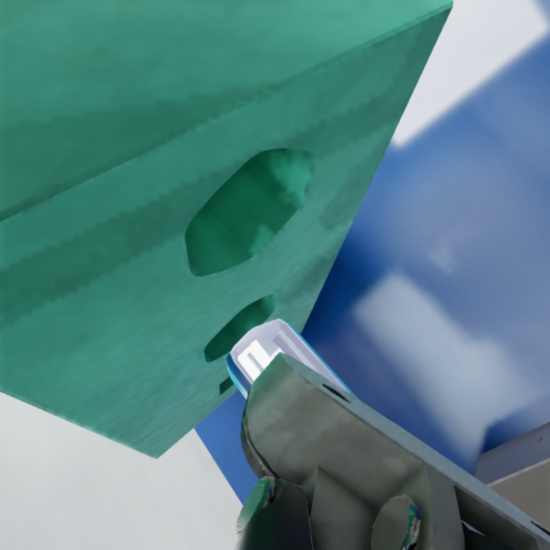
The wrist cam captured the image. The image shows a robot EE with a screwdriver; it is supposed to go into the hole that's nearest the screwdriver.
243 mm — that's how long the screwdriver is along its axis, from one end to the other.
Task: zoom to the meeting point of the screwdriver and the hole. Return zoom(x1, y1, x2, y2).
zoom(170, 260, 300, 390)
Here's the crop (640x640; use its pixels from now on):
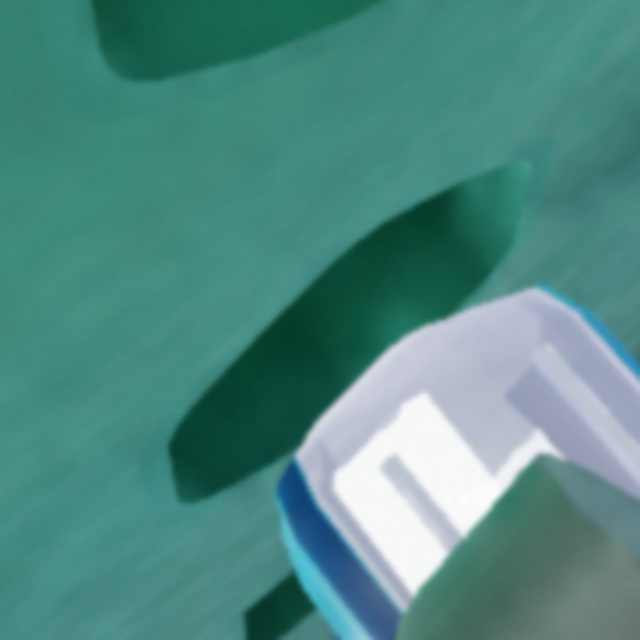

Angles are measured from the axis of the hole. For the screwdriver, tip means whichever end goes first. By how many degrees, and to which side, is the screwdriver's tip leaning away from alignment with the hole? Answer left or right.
2 degrees, right

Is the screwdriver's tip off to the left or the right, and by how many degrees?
The right, 2°
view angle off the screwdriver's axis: 71 degrees

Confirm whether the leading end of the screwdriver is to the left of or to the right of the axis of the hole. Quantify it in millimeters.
left, 0.3 mm
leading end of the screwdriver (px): (398, 390)
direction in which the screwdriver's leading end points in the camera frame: [-0.63, -0.67, 0.40]
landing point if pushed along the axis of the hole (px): (351, 336)
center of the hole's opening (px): (356, 334)
